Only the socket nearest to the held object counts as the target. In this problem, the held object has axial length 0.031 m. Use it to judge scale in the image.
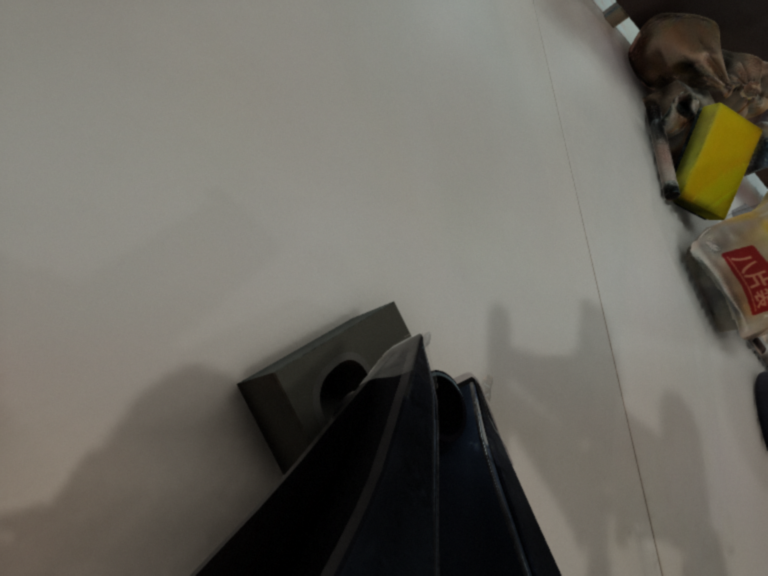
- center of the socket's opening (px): (349, 395)
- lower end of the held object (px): (354, 424)
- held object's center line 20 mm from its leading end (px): (408, 410)
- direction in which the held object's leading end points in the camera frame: [-0.66, 0.37, 0.66]
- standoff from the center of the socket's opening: 7.1 mm
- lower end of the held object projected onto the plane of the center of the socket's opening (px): (339, 426)
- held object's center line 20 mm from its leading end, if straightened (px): (406, 420)
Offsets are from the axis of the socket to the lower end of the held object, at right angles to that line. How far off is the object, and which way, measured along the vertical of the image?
7.7 mm toward the bottom
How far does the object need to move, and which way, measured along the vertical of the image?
7.7 mm toward the top
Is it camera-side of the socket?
Yes.
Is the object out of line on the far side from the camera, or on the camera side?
On the camera side, 4.3 mm.
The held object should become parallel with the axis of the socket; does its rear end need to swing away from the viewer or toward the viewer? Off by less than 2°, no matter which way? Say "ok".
toward
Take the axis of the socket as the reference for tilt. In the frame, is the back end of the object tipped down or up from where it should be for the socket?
up
